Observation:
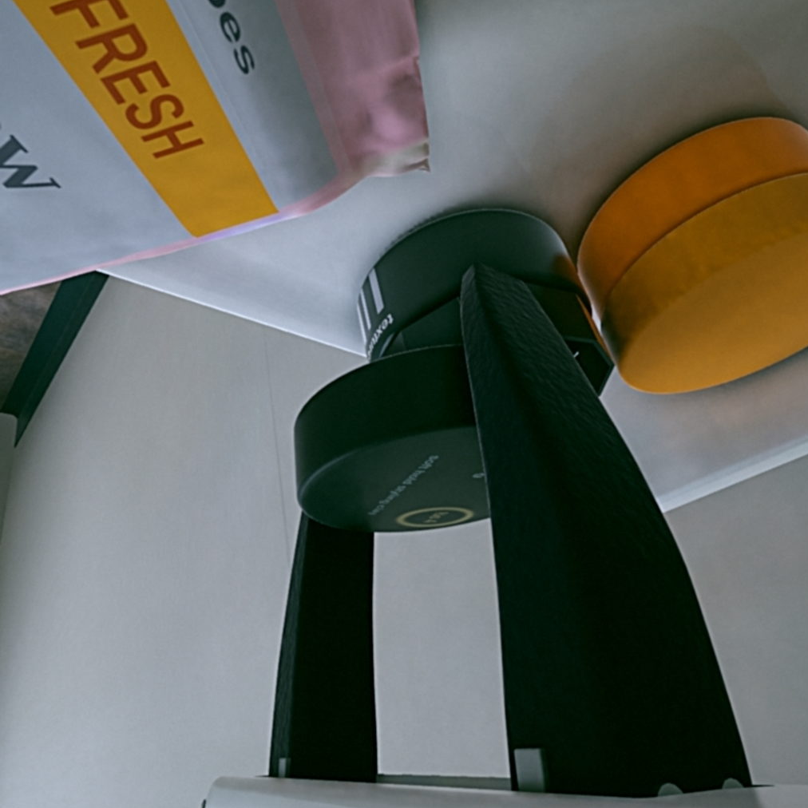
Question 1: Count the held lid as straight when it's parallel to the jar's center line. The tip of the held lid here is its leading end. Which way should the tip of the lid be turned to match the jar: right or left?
Left
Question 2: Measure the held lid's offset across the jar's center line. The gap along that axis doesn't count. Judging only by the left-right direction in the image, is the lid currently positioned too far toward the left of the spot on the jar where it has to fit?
Yes
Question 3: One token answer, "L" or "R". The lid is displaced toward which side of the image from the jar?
L
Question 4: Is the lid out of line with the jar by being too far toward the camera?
Yes
